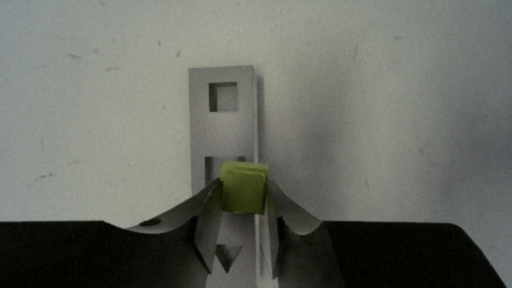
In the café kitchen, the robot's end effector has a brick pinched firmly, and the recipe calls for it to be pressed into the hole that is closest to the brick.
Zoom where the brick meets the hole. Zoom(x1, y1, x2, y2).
zoom(160, 110, 310, 260)
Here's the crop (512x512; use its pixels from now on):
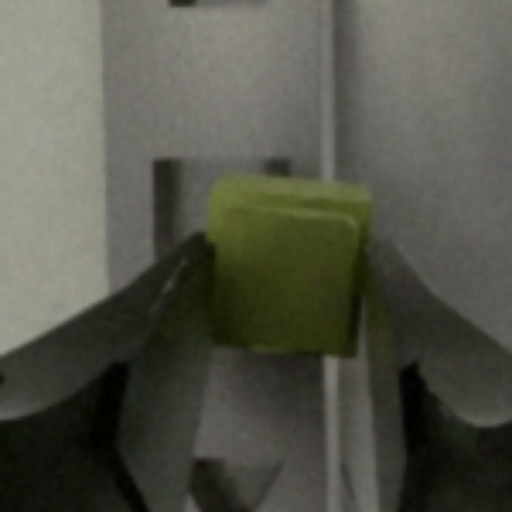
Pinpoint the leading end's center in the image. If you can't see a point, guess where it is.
(289, 248)
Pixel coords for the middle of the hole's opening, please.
(221, 227)
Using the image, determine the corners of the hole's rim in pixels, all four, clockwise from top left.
(151, 158), (289, 157), (291, 297), (155, 296)
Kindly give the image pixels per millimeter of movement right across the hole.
4.2
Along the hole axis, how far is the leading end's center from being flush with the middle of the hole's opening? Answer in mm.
Hard to tell at this size: about 5 to 22 mm. A closer look would settle it.
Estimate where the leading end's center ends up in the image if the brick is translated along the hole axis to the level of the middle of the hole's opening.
(293, 241)
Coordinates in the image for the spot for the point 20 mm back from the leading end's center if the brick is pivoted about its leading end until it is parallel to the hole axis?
(273, 271)
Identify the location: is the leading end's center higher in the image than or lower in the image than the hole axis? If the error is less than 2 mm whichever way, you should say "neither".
lower
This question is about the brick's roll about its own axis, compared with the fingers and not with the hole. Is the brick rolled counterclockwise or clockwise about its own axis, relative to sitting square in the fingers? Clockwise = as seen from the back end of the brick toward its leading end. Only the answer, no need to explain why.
clockwise
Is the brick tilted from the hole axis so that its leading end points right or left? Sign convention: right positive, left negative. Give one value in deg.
-6
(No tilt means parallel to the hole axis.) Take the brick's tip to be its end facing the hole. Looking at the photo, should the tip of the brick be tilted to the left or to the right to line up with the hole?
To the right.
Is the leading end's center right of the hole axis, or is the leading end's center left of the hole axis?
right
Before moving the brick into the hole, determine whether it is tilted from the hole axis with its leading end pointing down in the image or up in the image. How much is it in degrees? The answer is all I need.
up, 3°
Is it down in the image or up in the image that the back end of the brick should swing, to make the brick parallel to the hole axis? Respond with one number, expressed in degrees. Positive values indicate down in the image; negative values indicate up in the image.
-3
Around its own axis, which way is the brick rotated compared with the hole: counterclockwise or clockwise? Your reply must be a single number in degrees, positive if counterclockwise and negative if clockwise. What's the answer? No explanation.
-7
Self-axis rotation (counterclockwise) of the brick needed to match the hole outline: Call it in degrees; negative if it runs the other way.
7
